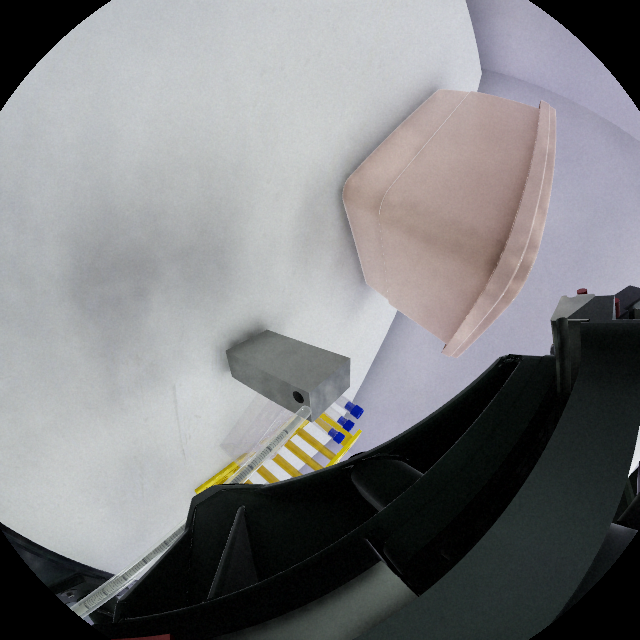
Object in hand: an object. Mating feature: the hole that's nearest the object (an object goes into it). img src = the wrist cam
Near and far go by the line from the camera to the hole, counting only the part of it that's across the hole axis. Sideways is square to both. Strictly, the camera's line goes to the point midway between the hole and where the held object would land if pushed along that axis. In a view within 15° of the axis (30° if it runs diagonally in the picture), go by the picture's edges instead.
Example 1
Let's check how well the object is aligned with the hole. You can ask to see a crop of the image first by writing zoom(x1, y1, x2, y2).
zoom(250, 360, 360, 470)
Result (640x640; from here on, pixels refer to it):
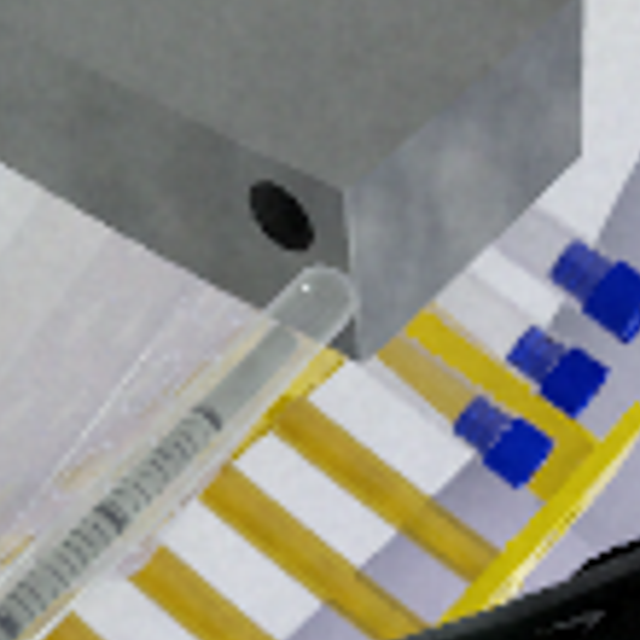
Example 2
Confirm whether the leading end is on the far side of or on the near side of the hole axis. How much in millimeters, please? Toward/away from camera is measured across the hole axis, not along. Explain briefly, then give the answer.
Leading end at (338, 282), hole at (280, 217)
Gap along the axis ≈ 4.6 mm
Pushed straight in, it lands at (369, 255)
Its miss has a component of 42.7 px to the near side
Scale that way ≈ 5.77 px/mm
Offset = 42.7 / 5.77 = 7.4 mm
So: 7.4 mm to the near side
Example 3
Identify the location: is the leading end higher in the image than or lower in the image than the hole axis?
Lower
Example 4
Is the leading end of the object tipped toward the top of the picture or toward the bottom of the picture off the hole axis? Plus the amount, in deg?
5° up
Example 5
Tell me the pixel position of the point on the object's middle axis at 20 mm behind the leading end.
(202, 425)
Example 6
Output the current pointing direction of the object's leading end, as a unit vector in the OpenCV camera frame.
[0.54, -0.39, 0.75]
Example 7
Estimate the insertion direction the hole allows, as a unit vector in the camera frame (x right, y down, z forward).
[0.60, -0.35, 0.72]
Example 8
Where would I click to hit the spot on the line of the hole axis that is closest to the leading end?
(248, 242)
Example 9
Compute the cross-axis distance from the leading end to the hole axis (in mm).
11.0
